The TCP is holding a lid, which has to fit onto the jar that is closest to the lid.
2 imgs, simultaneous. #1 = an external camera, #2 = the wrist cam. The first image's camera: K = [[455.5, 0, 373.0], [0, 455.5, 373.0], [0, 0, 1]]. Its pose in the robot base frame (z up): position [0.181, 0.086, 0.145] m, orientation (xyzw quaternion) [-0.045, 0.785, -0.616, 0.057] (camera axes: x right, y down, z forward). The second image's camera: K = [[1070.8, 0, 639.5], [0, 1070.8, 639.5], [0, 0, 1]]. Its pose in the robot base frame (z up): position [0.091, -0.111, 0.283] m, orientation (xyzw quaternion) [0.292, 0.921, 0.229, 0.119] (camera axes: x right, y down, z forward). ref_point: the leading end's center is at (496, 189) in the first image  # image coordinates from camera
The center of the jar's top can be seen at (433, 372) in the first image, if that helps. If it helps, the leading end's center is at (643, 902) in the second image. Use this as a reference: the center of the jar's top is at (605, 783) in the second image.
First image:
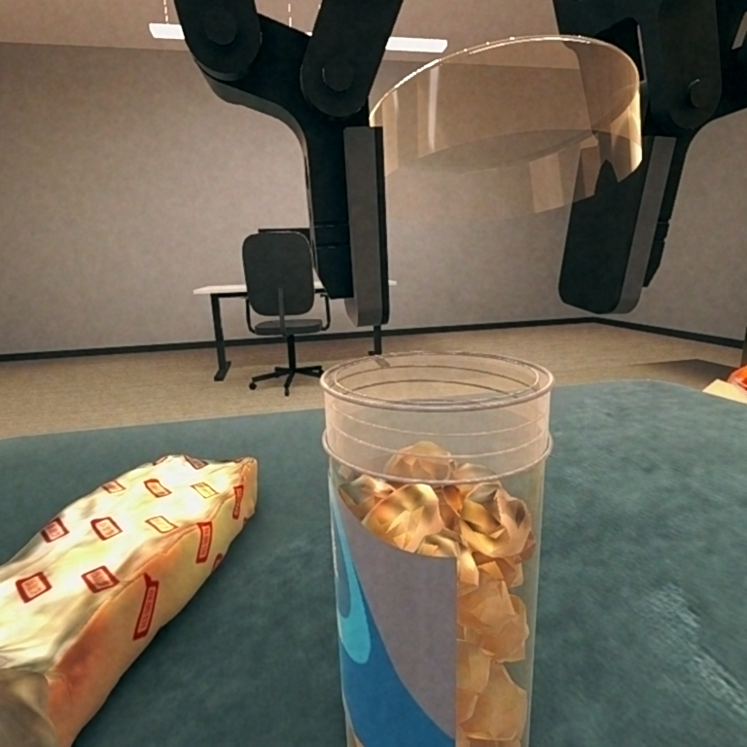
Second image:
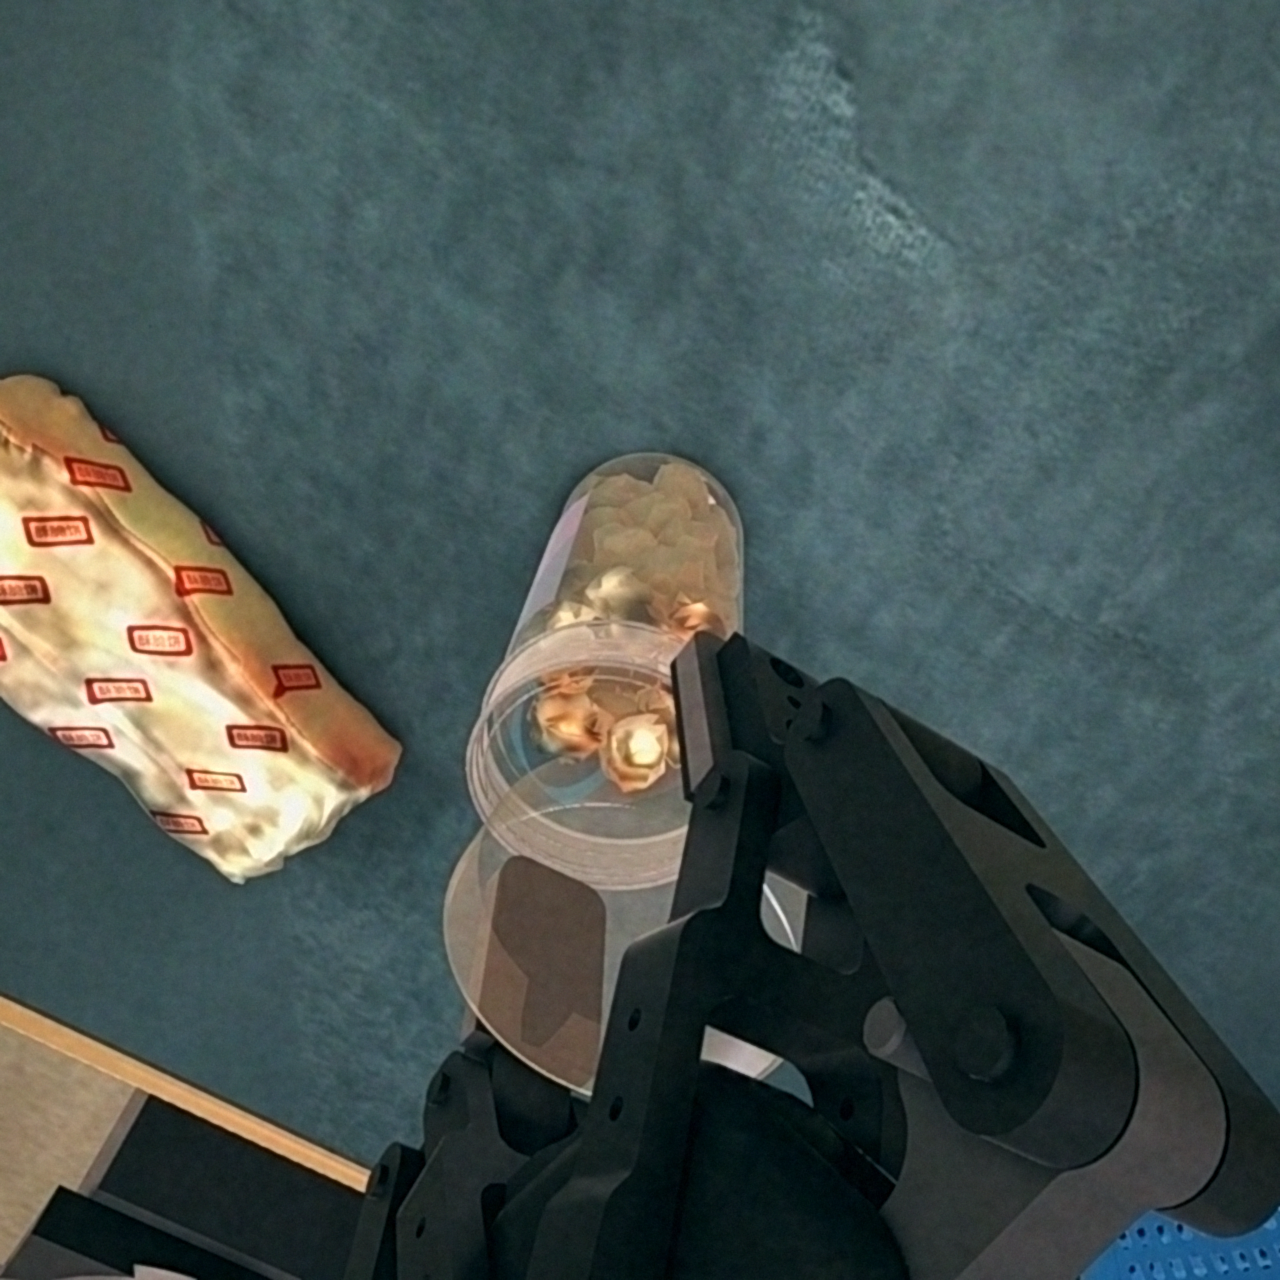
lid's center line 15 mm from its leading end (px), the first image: (492, 118)
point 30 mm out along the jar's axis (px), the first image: (432, 243)
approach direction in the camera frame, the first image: [0.04, 0.97, 0.24]
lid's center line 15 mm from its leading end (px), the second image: (619, 966)
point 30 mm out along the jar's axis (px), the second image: (585, 891)
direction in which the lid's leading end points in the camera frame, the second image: [0.23, -0.39, 0.89]
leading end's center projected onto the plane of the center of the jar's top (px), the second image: (661, 749)
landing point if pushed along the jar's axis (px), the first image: (491, 371)
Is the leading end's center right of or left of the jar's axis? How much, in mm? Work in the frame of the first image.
right, 13.6 mm
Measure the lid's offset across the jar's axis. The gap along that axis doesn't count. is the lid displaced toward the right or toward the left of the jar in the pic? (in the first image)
toward the right
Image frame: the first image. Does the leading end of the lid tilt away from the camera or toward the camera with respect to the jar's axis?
toward
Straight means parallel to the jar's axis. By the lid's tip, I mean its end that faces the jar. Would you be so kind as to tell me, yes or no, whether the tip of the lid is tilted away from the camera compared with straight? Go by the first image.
No
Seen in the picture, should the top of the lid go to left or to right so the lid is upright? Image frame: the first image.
right
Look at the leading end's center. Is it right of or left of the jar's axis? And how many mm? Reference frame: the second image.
right, 9.5 mm
